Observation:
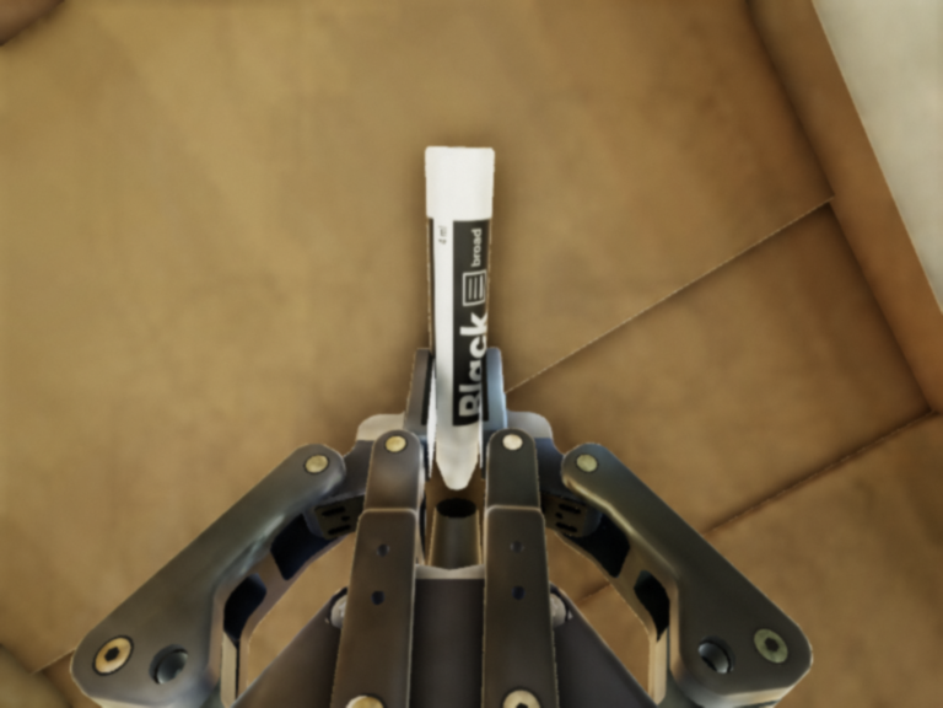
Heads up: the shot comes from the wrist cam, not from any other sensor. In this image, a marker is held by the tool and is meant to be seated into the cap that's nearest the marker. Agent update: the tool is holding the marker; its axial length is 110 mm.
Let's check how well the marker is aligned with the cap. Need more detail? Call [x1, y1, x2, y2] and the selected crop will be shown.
[400, 370, 610, 580]
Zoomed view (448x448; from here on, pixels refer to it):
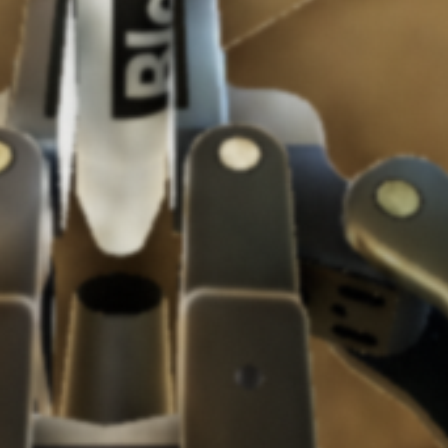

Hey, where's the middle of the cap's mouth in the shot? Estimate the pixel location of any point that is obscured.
[119, 295]

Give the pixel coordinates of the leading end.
[120, 239]

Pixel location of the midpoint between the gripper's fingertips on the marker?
[123, 2]

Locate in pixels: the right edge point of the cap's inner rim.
[164, 295]

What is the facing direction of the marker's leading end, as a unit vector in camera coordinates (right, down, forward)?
[-0.02, 0.92, 0.40]

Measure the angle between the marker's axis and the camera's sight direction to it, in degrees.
52°

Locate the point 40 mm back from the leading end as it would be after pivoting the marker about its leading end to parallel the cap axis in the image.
[126, 4]

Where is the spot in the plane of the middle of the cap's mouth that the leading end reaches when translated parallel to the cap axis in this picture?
[119, 289]

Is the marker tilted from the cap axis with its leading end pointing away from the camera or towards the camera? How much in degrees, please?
away, 14°
